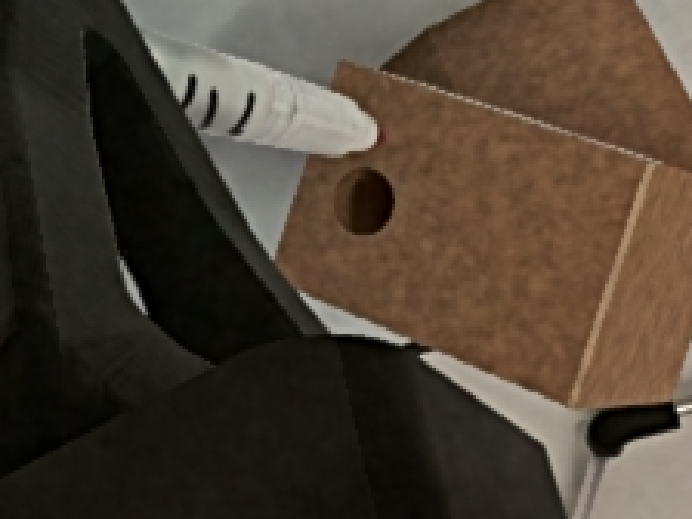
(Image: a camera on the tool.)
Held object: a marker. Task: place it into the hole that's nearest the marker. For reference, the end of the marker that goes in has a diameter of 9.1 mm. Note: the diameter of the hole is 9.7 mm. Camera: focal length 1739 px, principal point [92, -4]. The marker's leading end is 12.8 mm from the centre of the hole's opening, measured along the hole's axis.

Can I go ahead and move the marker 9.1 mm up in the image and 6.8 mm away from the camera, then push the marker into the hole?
Not yet. That move goes the wrong way. Shift the marker 9.1 mm down in the image and 6.8 mm away from the camera. Then push it straight in.
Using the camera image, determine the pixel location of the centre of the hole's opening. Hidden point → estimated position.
[363, 201]
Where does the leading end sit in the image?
[380, 137]
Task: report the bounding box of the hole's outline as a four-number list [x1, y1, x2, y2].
[333, 167, 394, 235]
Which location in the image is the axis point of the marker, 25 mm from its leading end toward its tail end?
[298, 115]
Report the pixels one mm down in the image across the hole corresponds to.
7.0
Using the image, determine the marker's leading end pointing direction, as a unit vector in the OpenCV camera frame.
[0.54, 0.18, 0.82]
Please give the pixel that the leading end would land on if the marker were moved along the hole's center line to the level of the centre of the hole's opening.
[419, 146]
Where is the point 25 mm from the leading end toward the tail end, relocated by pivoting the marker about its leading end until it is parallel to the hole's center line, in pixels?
[295, 117]
